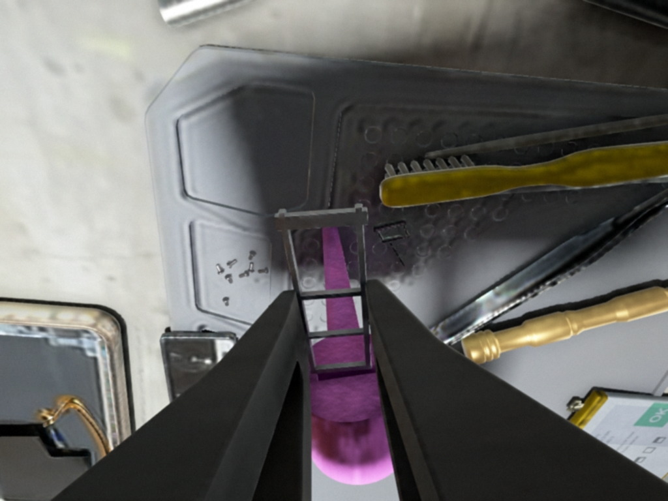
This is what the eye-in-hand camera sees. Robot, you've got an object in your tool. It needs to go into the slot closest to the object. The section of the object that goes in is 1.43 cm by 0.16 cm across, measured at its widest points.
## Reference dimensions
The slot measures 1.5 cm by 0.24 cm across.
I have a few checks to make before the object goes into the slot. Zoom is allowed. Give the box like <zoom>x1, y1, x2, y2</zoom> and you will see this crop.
<zoom>130, 140, 440, 450</zoom>
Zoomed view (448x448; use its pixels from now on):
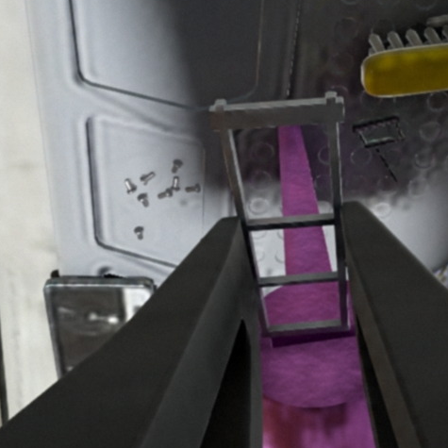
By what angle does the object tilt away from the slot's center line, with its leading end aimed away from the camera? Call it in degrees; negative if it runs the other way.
0
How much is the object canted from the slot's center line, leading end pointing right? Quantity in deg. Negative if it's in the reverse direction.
-1
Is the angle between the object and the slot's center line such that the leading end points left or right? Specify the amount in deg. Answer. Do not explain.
1 degree left
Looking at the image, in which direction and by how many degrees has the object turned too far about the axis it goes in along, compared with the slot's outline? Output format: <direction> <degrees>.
clockwise 7
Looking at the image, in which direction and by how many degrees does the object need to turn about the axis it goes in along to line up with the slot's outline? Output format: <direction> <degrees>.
counterclockwise 7
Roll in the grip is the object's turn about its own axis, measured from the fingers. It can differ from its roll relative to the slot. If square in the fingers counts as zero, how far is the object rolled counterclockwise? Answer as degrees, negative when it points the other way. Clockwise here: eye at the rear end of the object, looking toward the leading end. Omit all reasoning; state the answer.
-5
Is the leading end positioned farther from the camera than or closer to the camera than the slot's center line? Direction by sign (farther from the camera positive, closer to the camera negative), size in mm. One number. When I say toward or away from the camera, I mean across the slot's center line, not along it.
-0.2
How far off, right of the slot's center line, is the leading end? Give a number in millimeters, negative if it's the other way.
-1.8
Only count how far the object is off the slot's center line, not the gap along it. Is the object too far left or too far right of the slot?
left
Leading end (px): [305, 333]
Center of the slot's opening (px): [317, 335]
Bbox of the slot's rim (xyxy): [270, 323, 365, 348]
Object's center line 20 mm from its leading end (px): [292, 237]
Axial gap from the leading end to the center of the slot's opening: 1.1 mm
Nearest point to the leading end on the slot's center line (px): [316, 331]
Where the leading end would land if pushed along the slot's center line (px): [306, 338]
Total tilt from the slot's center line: 1 degree
